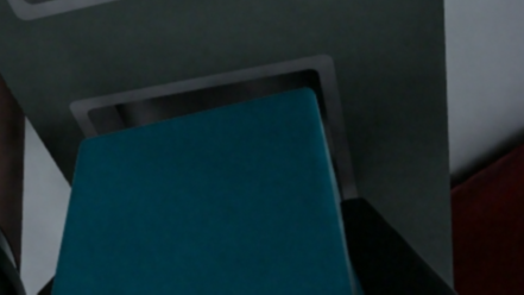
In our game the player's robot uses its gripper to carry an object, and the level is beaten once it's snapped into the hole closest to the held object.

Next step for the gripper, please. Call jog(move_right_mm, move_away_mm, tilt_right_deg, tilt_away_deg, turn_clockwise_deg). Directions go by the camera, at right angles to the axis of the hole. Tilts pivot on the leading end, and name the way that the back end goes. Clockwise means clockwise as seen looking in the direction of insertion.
jog(0.1, 3.2, -1, 6, 2)
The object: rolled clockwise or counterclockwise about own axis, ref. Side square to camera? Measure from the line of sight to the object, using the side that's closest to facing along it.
counterclockwise
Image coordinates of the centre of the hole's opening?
(223, 166)
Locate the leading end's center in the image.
(221, 195)
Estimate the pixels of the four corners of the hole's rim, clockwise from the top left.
(79, 103), (317, 68), (348, 221), (153, 238)
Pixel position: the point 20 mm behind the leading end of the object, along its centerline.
(221, 290)
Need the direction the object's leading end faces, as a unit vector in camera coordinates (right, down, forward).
[0.08, -0.63, 0.77]
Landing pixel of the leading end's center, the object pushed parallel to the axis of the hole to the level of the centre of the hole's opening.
(222, 156)
